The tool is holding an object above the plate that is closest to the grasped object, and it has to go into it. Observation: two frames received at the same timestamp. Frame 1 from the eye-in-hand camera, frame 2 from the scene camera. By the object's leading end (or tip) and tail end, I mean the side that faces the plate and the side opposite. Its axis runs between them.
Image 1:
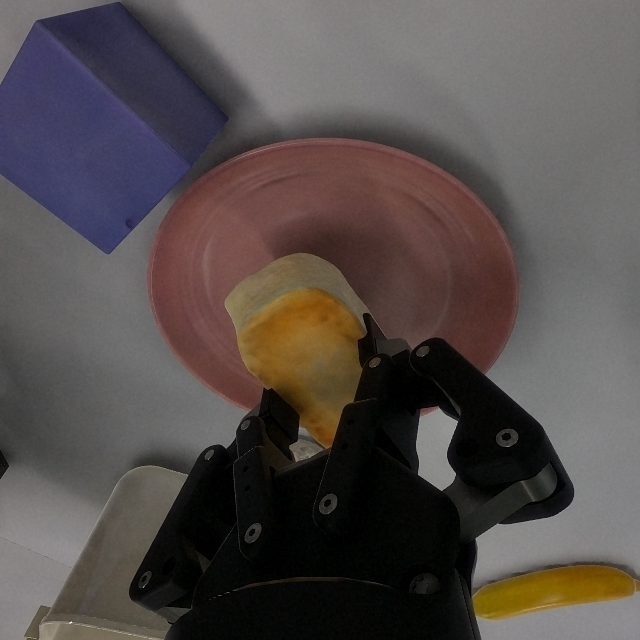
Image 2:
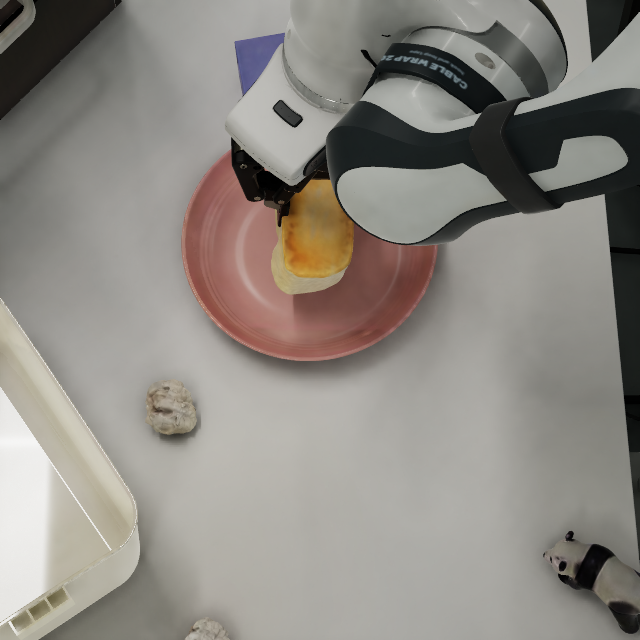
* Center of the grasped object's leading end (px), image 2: [308, 229]
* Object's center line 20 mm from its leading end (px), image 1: [329, 368]
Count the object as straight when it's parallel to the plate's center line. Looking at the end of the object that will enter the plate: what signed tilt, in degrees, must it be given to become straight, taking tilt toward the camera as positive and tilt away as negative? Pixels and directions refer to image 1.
6°
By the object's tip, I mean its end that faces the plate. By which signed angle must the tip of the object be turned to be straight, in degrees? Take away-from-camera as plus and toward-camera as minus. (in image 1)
-6°
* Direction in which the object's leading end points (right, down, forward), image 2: [-0.14, 0.35, 0.93]
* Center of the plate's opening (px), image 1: [328, 323]
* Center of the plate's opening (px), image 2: [309, 239]
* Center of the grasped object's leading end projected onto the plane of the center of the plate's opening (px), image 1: [327, 322]
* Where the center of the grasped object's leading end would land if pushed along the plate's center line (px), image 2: [309, 237]
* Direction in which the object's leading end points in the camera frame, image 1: [-0.07, -0.57, 0.82]
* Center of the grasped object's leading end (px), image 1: [325, 342]
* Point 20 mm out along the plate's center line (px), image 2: [308, 229]
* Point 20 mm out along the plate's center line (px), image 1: [326, 349]
